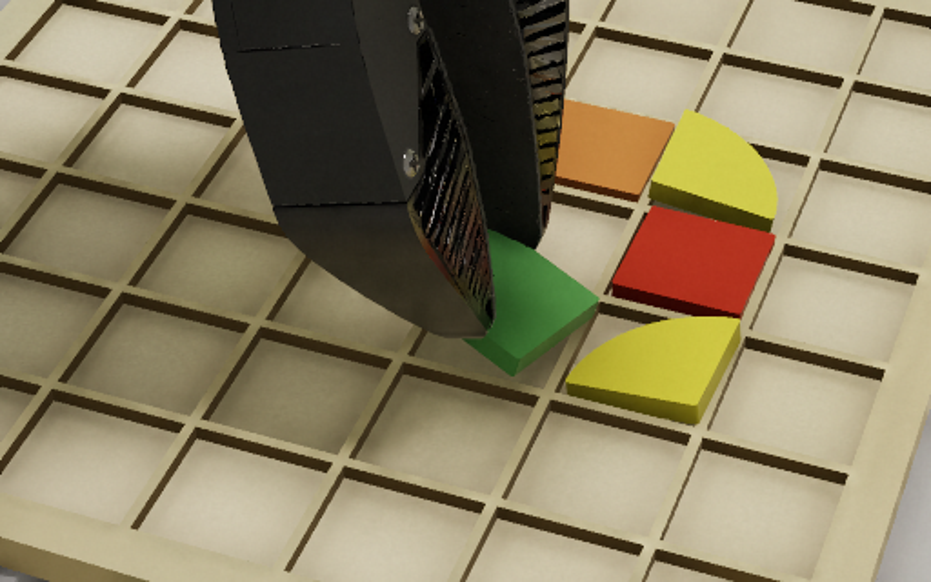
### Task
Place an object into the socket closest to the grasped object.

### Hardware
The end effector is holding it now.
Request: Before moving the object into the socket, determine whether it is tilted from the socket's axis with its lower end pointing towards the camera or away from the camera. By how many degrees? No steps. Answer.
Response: 3° away
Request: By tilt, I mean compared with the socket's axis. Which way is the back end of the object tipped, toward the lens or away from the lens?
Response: Toward the lens
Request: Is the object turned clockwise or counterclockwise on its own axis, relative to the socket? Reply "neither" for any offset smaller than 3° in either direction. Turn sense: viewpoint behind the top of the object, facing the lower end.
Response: clockwise
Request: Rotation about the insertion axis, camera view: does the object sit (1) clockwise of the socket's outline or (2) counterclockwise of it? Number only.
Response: 1
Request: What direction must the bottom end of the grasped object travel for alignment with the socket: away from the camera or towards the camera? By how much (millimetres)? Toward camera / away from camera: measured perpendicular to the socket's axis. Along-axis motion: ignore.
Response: 0.5 mm away
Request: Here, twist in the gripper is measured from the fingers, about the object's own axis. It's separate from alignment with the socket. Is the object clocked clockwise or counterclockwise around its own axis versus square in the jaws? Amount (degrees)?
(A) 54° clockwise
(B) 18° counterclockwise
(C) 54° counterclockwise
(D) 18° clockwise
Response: D
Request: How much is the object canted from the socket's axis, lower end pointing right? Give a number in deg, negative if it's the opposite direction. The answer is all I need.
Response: -13
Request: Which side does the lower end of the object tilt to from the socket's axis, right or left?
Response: left
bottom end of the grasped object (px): (501, 307)
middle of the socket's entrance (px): (499, 326)
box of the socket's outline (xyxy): [405, 266, 590, 389]
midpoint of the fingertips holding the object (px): (494, 294)
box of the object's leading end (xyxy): [407, 240, 594, 377]
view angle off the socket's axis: 49°
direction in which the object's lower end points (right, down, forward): [-0.23, 0.70, 0.67]
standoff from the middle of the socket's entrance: 5.4 mm
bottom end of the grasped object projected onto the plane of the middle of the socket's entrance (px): (501, 328)
